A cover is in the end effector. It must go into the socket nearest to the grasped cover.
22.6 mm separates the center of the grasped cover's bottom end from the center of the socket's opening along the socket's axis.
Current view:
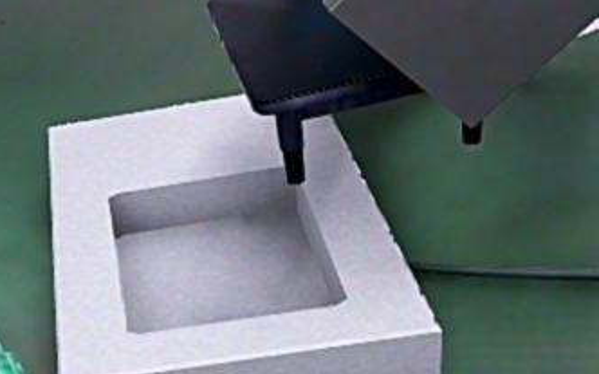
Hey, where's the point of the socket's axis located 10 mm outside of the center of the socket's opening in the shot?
[211, 198]

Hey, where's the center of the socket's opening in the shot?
[216, 243]

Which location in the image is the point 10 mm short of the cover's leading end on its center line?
[346, 58]

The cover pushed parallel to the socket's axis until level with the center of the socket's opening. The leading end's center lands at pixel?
[354, 215]

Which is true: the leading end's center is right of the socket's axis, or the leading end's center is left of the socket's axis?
right

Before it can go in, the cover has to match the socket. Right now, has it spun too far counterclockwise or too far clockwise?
counterclockwise

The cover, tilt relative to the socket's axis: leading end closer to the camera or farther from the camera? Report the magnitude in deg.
1° farther

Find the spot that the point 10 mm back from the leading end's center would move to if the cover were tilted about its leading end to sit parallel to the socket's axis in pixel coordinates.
[350, 58]

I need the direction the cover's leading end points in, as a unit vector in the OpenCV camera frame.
[0.25, 0.81, 0.54]

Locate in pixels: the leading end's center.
[351, 109]

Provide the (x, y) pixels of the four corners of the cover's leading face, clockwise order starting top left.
[240, 81], [405, 42], [486, 143], [288, 187]

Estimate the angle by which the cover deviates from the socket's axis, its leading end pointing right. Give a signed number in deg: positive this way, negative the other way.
3

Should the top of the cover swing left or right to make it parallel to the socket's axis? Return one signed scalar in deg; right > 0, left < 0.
3

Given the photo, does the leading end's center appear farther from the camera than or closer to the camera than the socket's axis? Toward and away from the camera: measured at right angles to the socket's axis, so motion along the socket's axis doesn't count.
farther

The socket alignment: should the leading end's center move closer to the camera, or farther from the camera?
closer

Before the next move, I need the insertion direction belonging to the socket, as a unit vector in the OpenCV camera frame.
[0.19, 0.82, 0.54]
